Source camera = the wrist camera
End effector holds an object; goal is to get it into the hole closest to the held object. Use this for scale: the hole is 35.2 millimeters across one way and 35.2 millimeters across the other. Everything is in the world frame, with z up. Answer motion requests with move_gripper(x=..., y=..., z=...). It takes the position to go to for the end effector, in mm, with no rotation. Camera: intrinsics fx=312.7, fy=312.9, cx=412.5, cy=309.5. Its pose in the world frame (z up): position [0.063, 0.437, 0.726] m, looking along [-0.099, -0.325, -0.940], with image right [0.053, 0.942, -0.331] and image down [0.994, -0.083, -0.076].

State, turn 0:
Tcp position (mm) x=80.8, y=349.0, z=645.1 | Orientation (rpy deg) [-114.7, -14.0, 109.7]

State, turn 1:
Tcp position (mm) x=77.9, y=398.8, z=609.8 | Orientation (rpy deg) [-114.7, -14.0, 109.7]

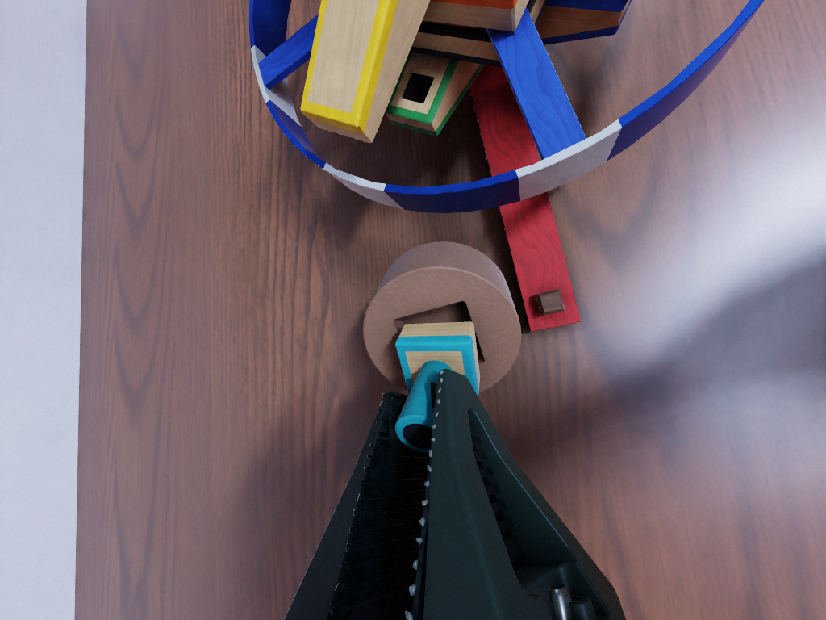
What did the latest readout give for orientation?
[-114.7, -14.0, 109.7]
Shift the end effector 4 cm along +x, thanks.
move_gripper(x=117.9, y=398.8, z=609.8)
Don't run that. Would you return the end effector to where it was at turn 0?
move_gripper(x=80.8, y=349.0, z=645.1)
